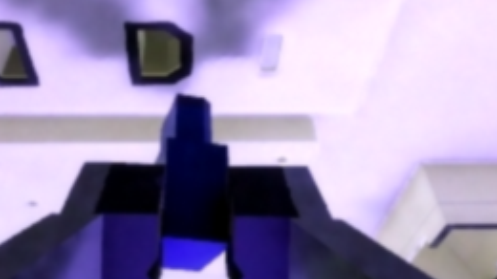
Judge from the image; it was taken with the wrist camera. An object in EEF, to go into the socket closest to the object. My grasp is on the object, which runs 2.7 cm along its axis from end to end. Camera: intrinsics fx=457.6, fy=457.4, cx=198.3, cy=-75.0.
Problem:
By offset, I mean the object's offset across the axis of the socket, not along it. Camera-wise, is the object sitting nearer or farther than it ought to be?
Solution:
farther

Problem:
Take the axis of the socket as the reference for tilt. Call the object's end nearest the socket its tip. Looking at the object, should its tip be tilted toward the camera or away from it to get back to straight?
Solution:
away

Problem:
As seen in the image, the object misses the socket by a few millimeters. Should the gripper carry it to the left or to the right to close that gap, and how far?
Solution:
To the left, 7 mm
